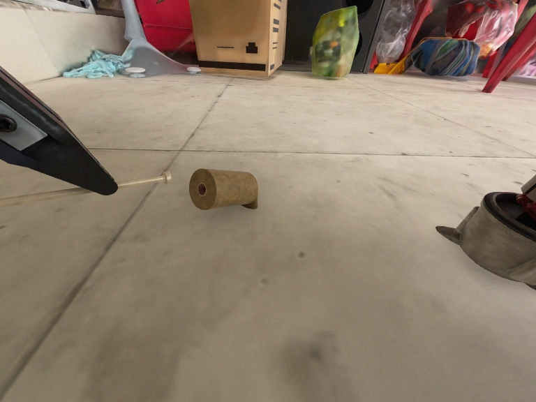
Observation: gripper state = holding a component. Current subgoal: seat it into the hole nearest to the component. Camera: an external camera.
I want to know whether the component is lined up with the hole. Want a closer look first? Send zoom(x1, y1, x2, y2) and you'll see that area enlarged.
zoom(130, 120, 250, 240)
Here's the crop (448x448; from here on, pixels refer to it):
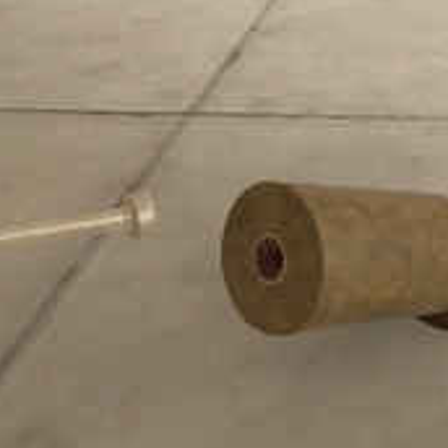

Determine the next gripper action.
Tilt the component's tail end 10° up in the image and 13° closer to the camera, pivoting on its leading end. Move the component 8.5 mm down in the image and 1.2 mm closer to the camera. Then slide it straight in.
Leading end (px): x=152, y=214
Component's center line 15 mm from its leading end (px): x=53, y=229
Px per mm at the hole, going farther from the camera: 3.3
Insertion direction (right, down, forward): [0.53, -0.08, 0.84]
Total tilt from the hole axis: 16°
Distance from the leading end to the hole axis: 8.6 mm
